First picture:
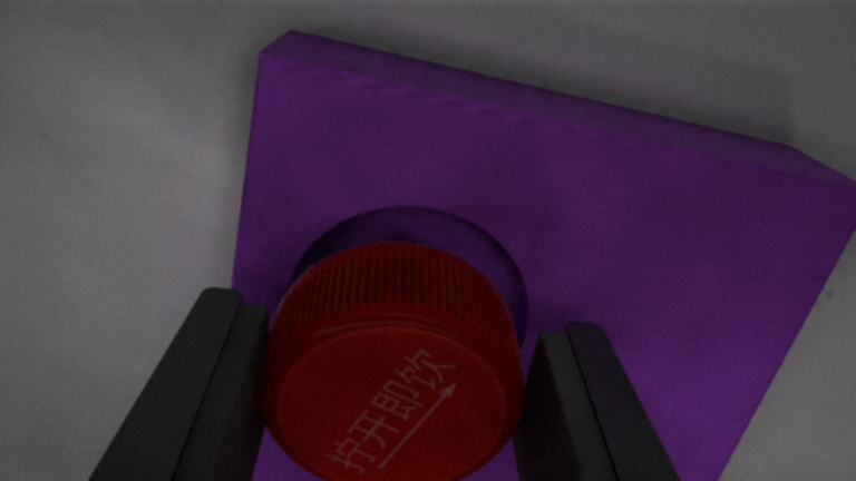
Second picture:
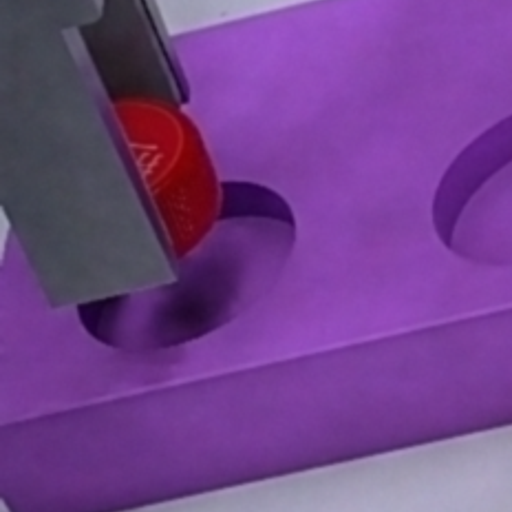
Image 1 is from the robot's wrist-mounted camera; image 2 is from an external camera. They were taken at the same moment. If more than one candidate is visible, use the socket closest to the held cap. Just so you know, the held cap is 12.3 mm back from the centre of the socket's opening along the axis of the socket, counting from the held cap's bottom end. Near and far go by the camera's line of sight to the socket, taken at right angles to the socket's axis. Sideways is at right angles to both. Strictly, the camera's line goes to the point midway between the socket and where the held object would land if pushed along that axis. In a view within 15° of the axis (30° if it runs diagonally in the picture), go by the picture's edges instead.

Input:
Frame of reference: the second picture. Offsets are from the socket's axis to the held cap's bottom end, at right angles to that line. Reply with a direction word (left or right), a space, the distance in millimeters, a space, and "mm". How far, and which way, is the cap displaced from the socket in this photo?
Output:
left 4.7 mm
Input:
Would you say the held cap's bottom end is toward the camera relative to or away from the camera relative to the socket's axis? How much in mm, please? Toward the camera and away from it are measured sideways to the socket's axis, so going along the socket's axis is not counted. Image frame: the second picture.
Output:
toward, 0.4 mm
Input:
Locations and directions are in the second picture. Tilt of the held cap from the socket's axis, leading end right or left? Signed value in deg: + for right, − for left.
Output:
-7
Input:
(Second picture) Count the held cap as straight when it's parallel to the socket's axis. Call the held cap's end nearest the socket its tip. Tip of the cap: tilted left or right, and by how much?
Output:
Left by 7°
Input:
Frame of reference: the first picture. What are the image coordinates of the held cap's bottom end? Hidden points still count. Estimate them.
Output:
[394, 340]
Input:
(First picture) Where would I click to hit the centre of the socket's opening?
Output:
[407, 319]
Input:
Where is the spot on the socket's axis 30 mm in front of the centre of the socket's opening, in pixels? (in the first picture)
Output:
[404, 471]
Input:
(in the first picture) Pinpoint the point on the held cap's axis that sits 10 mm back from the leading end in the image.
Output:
[392, 398]
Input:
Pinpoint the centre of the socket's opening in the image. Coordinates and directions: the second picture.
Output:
[185, 264]
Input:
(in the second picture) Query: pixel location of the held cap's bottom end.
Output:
[125, 222]
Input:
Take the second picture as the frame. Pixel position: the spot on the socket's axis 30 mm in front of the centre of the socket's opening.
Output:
[103, 118]
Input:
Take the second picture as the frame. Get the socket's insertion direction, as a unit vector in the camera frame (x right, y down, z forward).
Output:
[0.32, 0.73, 0.60]
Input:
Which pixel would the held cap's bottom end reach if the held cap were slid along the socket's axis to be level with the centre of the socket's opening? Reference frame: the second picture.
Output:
[159, 280]
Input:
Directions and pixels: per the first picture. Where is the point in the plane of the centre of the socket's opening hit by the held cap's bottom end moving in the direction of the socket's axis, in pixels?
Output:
[396, 292]
